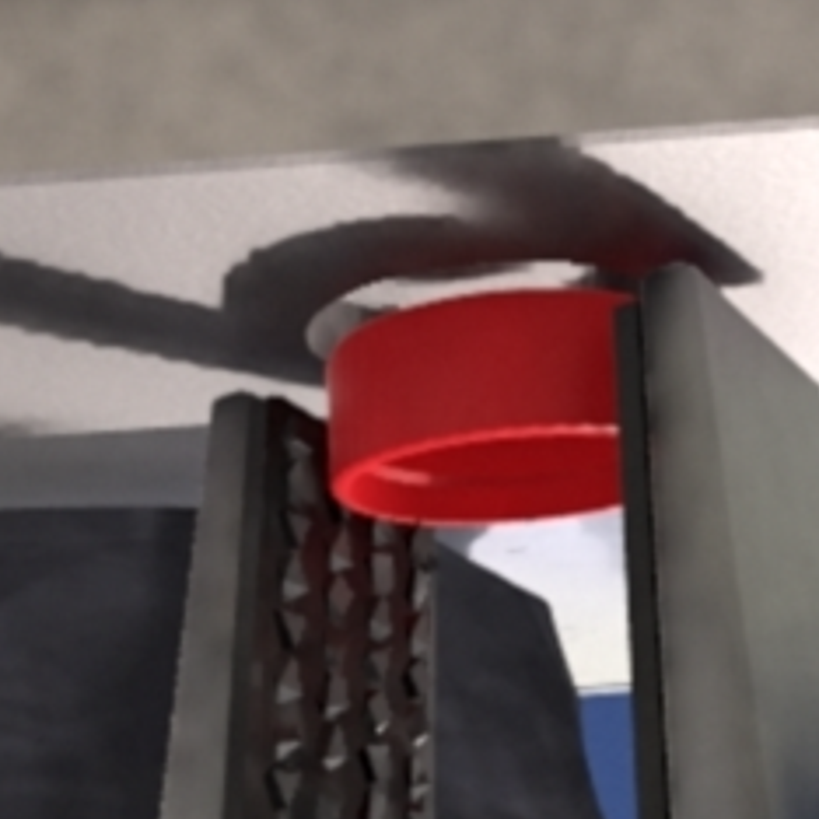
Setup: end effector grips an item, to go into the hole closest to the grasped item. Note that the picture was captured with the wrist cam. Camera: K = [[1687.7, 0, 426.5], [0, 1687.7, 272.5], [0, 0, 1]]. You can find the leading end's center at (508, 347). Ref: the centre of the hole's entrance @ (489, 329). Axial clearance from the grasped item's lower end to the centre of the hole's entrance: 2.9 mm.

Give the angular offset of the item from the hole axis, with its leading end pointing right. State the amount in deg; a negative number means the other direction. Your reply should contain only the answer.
-0.2
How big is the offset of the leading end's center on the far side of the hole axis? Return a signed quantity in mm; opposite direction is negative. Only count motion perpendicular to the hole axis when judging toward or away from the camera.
-3.4
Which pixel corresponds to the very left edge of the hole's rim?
(307, 343)
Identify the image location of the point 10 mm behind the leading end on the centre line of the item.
(518, 464)
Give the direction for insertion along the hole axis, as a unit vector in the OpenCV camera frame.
[-0.06, -0.93, 0.36]
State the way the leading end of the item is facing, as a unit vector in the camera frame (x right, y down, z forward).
[-0.06, -0.93, 0.36]
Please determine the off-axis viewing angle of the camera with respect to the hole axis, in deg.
71.0°
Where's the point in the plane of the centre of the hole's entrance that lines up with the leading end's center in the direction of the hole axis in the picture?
(506, 315)
